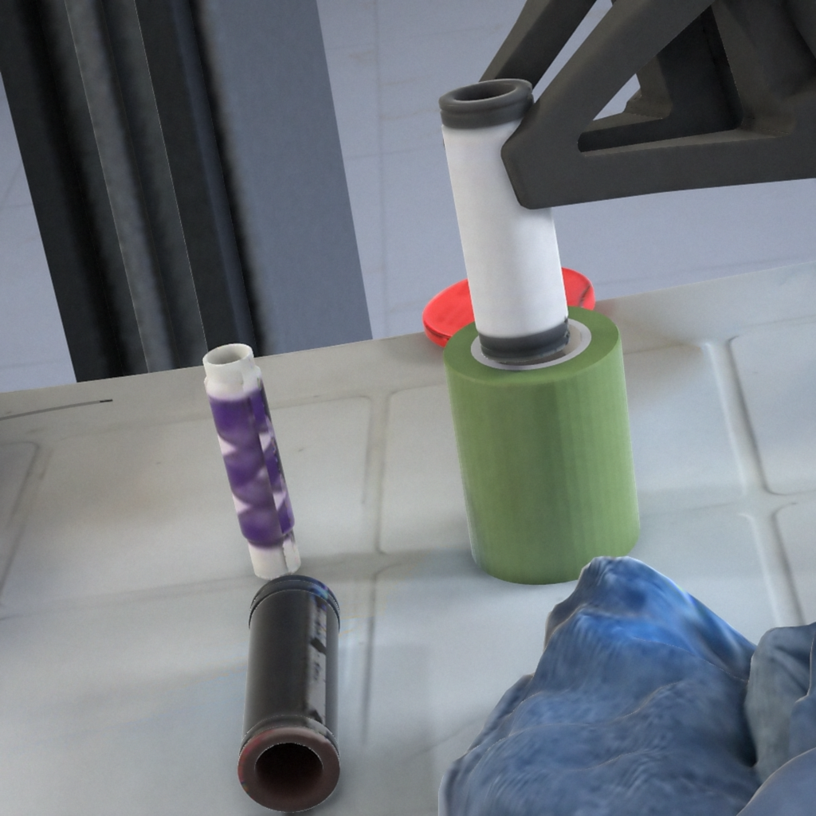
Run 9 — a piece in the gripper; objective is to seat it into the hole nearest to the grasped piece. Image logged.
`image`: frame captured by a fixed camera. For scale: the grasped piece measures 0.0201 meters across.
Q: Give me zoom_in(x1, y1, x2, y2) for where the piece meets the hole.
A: zoom_in(330, 40, 760, 470)
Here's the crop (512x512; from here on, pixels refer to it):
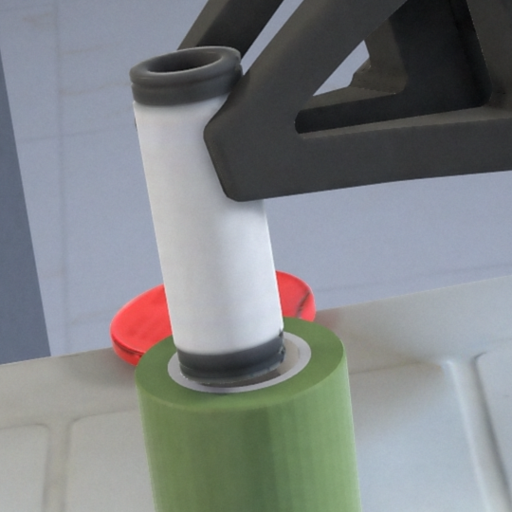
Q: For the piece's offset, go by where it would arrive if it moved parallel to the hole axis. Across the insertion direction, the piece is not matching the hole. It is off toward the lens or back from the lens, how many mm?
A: Toward the lens, 5 mm.
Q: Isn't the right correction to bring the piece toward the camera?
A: No
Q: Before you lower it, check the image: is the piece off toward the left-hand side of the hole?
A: Yes
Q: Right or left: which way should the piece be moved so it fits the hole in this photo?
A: right
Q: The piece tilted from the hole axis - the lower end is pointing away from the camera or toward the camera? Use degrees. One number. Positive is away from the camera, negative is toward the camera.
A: -5
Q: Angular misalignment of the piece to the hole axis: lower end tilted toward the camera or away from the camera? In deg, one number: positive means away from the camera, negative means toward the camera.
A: -5
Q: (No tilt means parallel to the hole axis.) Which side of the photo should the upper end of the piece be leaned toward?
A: The right.
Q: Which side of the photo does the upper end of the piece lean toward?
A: The left.
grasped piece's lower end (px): (233, 363)
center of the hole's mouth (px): (239, 359)
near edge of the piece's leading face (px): (235, 382)
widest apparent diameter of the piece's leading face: 107 px
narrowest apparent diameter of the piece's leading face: 37 px
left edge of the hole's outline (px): (178, 367)
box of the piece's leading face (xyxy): [180, 343, 286, 384]
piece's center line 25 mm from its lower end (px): (212, 234)
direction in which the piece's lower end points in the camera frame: [0.17, 0.91, 0.37]
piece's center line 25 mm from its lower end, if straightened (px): (217, 238)
